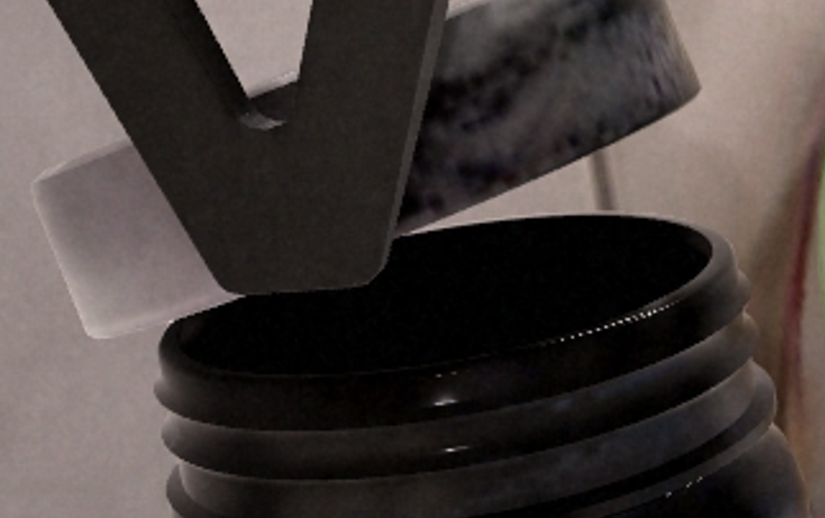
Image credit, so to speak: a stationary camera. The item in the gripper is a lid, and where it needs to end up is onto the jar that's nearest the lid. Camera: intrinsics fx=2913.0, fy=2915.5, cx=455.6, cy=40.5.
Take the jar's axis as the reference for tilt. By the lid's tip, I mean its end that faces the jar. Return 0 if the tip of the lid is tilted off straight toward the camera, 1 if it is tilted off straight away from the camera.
0
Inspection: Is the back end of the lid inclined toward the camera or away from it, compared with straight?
The back end is inclined 8° away from the camera.
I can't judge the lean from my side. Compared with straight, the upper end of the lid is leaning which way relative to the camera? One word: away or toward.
away
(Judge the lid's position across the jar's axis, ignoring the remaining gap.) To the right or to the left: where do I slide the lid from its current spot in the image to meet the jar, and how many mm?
To the right, 3.3 mm
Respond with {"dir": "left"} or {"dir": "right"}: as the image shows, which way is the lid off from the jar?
{"dir": "left"}
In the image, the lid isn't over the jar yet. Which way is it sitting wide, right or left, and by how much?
Left, 3.3 mm
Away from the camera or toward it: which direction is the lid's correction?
Toward the camera.
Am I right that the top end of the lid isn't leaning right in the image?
Yes
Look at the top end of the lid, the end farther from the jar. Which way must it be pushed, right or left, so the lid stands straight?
Right
